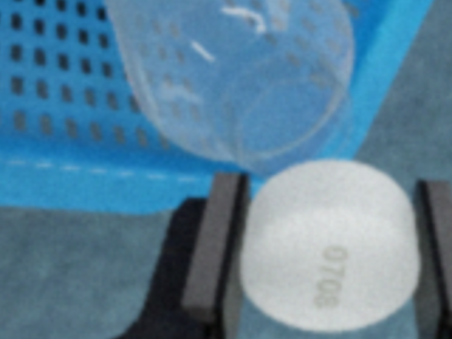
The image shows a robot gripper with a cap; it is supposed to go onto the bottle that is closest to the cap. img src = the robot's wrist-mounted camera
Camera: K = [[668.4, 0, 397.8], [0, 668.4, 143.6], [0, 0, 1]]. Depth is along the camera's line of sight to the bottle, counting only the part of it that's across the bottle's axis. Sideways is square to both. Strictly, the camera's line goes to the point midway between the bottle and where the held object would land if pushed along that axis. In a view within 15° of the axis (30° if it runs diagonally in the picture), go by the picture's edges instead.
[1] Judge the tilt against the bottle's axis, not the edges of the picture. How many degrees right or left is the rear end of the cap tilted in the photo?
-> 22.4° left.
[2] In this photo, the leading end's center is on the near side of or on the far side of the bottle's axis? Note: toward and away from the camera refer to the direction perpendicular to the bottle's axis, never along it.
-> far side
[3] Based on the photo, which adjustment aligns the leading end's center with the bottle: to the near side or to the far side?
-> near side
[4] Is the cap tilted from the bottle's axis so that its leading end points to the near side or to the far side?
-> far side
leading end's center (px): (331, 220)
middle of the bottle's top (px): (297, 131)
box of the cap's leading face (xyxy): [248, 156, 413, 276]
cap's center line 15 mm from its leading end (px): (330, 272)
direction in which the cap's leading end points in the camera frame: [-0.07, -0.60, 0.80]
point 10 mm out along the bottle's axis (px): (313, 155)
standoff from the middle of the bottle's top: 20.4 mm
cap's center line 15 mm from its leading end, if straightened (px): (361, 266)
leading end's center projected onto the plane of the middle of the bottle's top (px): (297, 168)
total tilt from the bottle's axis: 24.3°
